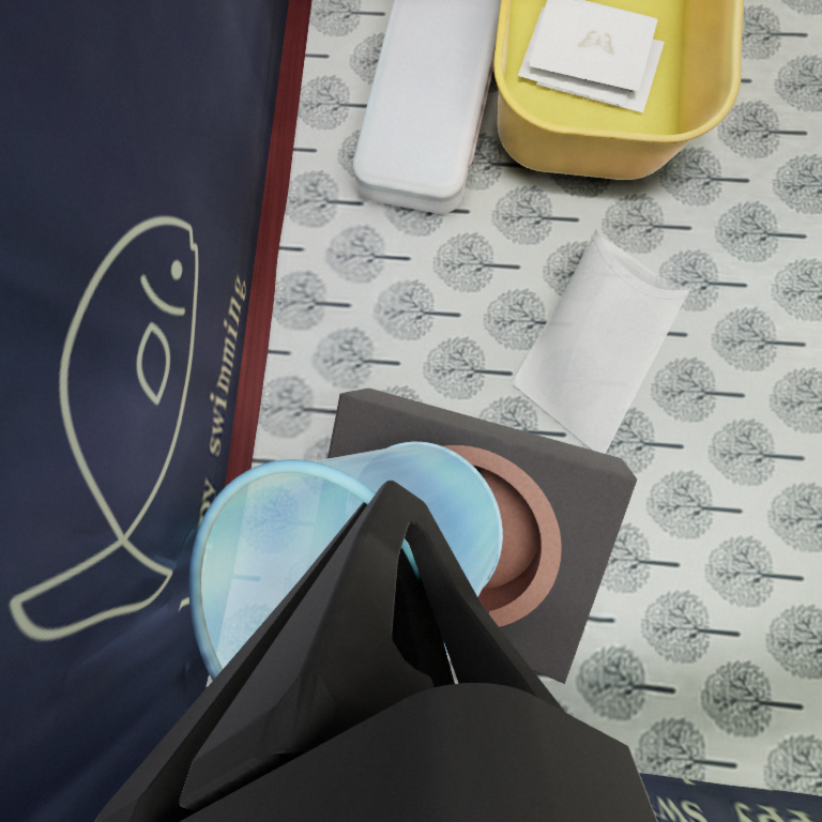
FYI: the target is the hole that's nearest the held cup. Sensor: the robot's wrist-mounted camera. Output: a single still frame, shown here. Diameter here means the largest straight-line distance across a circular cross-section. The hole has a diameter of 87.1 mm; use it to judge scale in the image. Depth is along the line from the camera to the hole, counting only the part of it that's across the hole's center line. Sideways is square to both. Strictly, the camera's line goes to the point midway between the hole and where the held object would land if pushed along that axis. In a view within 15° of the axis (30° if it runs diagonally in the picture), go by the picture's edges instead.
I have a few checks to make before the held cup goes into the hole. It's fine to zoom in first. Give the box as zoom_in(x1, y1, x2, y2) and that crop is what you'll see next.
zoom_in(210, 330, 620, 740)
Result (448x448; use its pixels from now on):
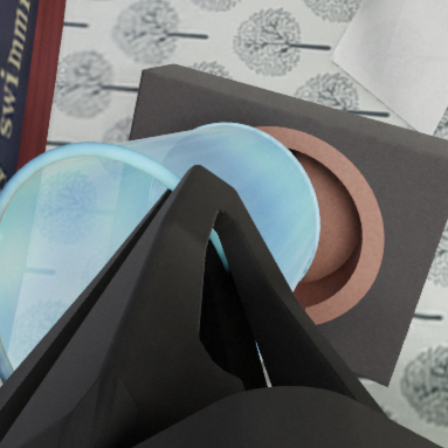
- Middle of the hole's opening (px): (273, 229)
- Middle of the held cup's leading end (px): (229, 212)
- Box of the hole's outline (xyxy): [193, 145, 362, 309]
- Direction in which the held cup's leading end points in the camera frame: [0.39, -0.02, 0.92]
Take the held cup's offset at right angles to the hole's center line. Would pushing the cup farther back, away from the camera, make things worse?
No
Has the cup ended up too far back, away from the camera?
No
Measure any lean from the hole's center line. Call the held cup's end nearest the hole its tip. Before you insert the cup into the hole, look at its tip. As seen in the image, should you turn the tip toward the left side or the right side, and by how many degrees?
The left side, 8 degrees
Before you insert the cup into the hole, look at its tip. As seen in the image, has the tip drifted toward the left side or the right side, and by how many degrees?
The right side, 8 degrees
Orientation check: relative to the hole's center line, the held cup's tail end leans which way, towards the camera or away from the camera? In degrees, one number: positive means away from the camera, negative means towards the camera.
-3
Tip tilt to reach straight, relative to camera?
3° toward the camera.
